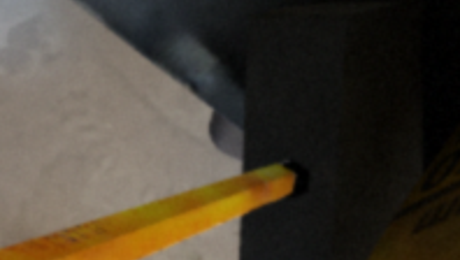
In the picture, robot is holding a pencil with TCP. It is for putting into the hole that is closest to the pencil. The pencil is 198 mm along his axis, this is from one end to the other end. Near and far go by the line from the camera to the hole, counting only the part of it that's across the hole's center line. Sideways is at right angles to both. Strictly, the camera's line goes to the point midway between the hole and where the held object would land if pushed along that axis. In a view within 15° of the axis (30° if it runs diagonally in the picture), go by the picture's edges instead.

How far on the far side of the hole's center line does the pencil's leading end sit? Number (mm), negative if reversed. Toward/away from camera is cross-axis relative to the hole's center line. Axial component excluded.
-5.7

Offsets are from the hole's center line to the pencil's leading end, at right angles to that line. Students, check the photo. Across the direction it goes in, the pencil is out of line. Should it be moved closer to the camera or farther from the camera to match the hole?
Farther

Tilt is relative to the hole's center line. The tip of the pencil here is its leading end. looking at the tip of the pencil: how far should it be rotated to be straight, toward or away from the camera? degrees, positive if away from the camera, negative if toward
-12°

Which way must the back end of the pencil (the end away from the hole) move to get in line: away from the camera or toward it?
Away from the camera

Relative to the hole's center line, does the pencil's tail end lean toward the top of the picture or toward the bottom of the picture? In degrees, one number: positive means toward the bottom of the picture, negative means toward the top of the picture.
-1

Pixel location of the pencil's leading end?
[293, 175]

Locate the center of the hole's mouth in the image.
[290, 179]

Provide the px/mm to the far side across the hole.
3.8

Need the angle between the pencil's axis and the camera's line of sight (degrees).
13

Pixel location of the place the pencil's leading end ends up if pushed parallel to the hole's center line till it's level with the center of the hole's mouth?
[309, 167]
